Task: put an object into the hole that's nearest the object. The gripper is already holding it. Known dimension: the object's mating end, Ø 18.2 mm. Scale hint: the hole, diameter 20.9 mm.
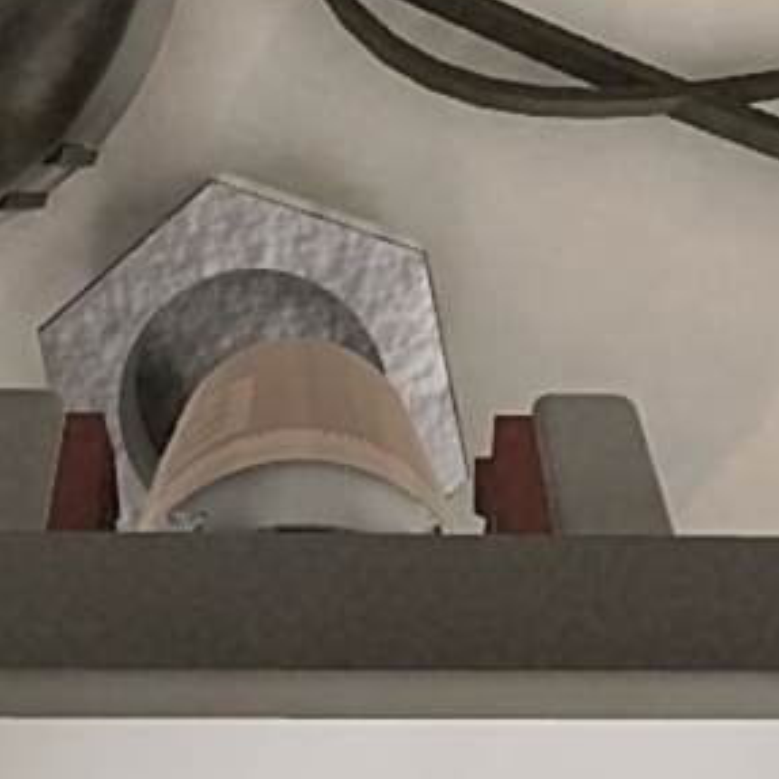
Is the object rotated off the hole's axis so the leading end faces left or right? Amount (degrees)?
1° left
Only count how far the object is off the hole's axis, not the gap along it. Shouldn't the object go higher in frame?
Yes
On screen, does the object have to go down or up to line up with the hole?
Up
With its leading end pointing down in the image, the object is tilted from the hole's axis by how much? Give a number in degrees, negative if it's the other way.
-1
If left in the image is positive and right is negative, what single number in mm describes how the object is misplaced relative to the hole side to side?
-3.3 mm
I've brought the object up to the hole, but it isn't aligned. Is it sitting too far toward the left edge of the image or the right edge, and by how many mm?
The right edge, 3.3 mm
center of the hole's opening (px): (253, 404)
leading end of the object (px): (295, 460)
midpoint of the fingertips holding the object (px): (297, 540)
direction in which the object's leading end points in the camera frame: [-0.04, 0.08, 1.00]
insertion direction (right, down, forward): [-0.03, 0.10, 0.99]
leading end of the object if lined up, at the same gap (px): (250, 418)
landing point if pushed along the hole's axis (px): (296, 444)
